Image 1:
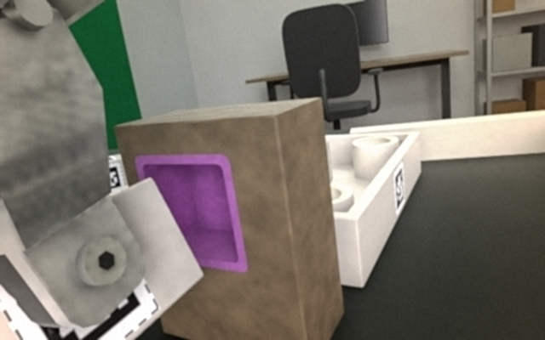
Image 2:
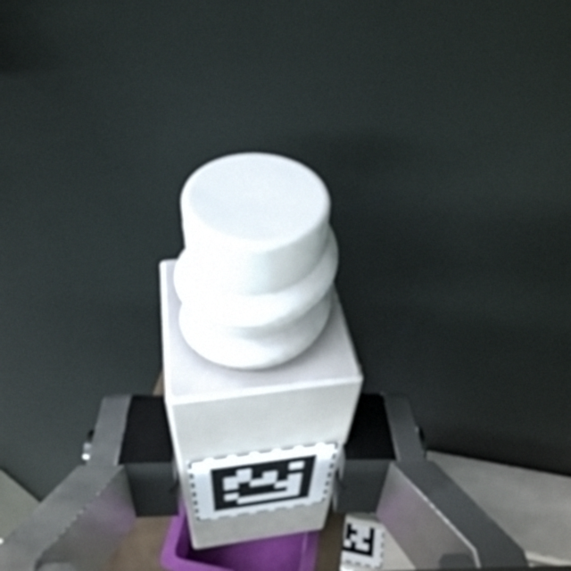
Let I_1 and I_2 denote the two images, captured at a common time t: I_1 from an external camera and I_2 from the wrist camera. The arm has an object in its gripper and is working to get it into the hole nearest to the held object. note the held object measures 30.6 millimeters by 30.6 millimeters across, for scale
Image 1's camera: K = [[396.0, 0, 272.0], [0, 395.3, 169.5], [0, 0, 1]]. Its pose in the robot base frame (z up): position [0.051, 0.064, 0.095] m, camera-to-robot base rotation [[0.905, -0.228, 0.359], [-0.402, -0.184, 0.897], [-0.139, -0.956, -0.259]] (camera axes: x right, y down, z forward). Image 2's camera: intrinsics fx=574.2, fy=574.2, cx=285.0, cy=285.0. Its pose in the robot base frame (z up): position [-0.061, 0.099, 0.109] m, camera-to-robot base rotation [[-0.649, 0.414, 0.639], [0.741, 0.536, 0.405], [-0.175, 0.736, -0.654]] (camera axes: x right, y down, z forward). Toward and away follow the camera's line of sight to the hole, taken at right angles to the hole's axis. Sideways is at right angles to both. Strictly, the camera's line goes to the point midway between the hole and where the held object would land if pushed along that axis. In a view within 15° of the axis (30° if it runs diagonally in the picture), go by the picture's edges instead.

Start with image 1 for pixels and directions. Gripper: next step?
Roll the object 20° clockwise, as seen from its back end. Then guide it straight in.
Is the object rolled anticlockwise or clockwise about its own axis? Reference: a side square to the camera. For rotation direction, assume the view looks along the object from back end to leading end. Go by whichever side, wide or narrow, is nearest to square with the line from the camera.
clockwise
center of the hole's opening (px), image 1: (189, 212)
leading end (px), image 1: (145, 239)
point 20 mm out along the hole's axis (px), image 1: (143, 239)
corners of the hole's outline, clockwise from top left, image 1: (141, 164), (221, 163), (239, 264), (162, 252)
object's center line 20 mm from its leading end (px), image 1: (86, 277)
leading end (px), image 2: (251, 477)
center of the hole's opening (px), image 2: (249, 506)
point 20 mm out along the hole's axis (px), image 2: (250, 476)
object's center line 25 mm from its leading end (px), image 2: (252, 426)
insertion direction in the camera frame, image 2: [-0.06, 0.66, 0.75]
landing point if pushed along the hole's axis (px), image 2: (250, 505)
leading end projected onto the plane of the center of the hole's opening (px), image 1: (189, 213)
